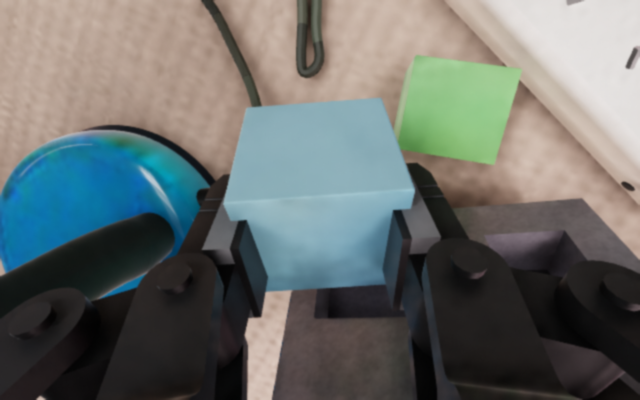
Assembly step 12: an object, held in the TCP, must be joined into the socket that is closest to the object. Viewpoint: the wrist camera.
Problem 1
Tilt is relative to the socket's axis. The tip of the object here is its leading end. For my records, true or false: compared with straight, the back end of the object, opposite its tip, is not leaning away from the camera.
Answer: True
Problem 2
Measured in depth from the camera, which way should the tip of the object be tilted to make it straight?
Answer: Toward the camera
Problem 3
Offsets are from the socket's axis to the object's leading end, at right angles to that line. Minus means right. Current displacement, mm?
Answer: 12.9 mm
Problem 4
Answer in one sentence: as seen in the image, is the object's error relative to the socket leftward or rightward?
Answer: Its error is leftward.
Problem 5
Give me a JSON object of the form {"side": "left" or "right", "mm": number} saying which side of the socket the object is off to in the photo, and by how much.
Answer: {"side": "left", "mm": 12.9}
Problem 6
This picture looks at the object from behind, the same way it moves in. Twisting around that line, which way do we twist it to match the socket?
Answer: Clockwise.
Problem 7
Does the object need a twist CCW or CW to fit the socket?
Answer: It needs a 6.3° twist CW.
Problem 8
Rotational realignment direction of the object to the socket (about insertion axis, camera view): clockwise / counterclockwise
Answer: clockwise
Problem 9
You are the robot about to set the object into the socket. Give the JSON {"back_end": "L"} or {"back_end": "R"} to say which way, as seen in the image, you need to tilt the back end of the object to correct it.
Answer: {"back_end": "L"}
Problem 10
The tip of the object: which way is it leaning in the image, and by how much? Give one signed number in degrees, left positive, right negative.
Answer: 6.8°
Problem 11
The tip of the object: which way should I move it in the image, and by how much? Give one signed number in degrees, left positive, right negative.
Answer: -6.8°
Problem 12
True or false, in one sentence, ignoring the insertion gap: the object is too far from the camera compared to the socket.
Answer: False, it is not too far from the camera.
